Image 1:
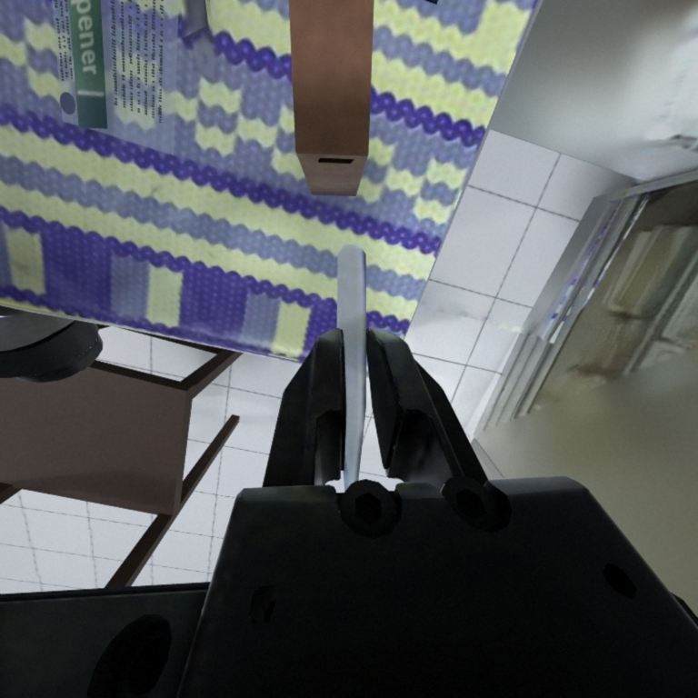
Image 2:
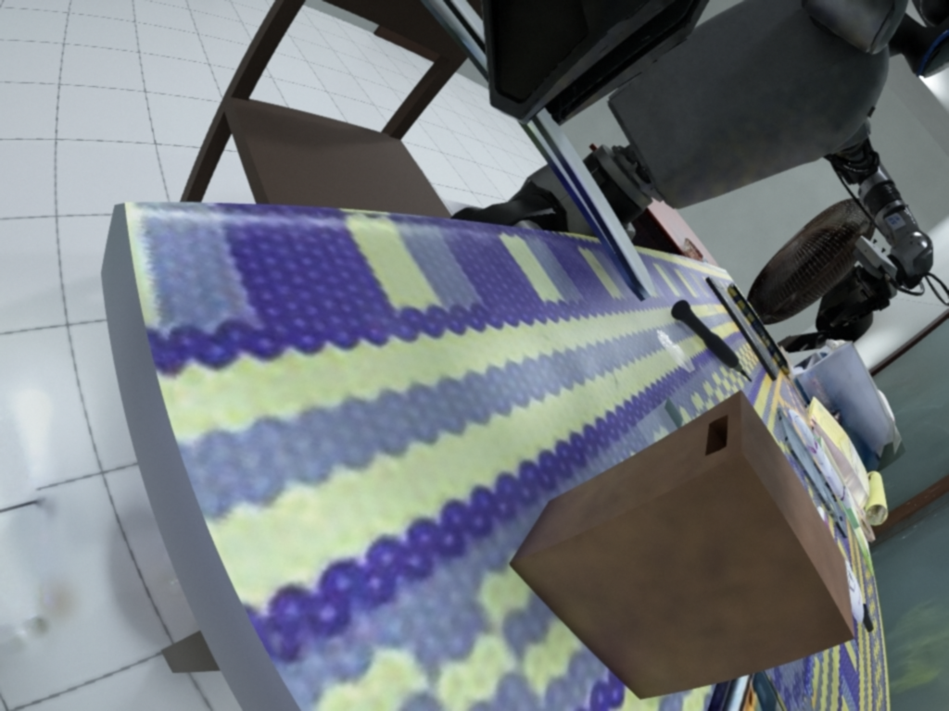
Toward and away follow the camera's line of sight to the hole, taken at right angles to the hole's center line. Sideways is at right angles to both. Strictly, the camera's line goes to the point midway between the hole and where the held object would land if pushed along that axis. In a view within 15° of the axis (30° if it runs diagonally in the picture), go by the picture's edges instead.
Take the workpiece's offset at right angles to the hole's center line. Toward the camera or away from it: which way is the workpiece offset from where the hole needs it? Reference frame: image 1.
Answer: Toward

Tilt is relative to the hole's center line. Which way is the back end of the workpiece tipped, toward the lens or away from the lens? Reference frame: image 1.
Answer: Toward the lens

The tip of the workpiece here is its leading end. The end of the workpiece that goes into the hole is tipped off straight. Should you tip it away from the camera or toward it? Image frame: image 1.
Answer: toward

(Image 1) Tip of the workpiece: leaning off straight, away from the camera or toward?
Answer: Away

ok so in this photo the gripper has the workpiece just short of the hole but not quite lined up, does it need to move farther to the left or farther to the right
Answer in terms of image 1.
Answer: farther to the left
